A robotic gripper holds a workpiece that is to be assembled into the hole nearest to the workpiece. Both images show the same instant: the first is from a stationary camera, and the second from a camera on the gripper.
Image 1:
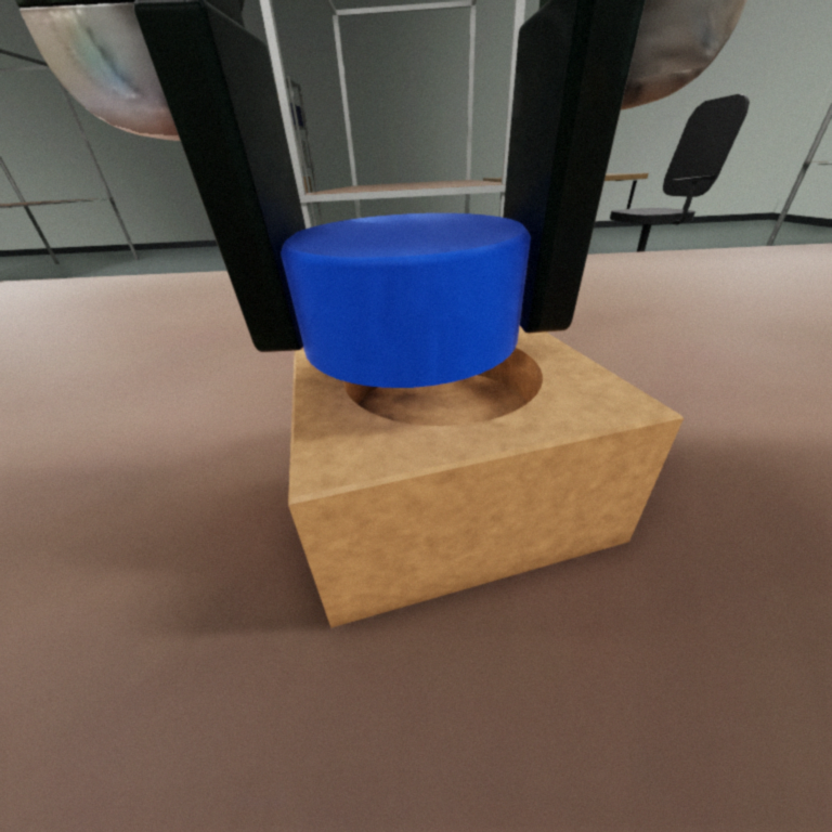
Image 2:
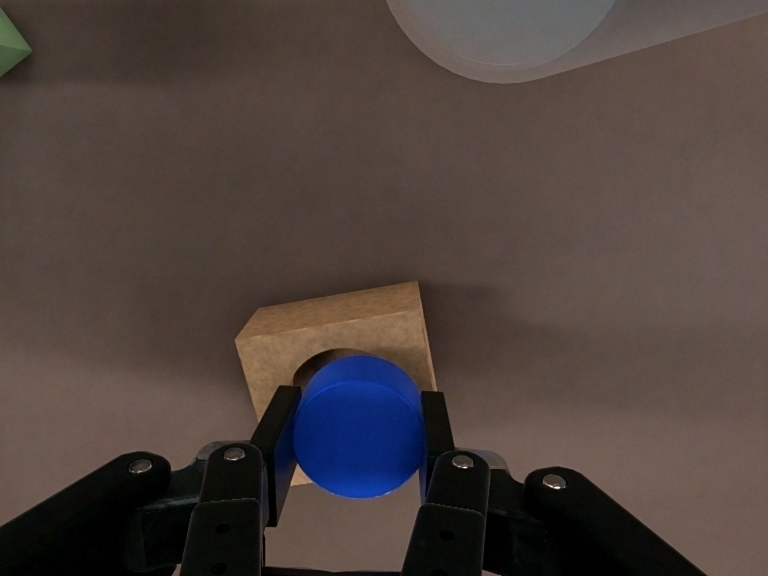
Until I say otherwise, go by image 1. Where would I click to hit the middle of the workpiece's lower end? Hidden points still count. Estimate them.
[410, 333]
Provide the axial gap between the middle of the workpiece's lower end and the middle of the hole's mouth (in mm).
8.6 mm
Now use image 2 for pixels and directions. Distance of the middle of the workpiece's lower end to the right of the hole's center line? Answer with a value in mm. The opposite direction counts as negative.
+5.4
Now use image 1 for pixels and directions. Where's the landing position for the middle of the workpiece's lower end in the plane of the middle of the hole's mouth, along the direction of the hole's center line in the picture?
[412, 375]
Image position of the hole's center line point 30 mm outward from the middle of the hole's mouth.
[439, 193]
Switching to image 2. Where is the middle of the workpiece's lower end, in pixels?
[362, 412]
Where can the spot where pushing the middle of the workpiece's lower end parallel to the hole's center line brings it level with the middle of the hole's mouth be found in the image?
[363, 398]
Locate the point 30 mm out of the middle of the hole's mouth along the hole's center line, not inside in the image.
[335, 458]
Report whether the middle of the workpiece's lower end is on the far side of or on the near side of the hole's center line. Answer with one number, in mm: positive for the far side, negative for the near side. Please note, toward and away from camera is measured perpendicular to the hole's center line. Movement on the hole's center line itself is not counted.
-2.5
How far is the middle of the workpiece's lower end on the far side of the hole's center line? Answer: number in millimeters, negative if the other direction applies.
-2.5
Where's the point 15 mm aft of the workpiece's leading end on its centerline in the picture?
[358, 438]
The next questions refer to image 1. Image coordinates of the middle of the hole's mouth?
[441, 369]
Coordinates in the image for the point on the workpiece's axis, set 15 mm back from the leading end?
[405, 243]
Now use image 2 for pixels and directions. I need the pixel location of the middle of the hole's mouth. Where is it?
[346, 402]
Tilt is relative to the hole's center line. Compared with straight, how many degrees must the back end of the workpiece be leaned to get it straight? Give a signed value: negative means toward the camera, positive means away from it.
+2.2°
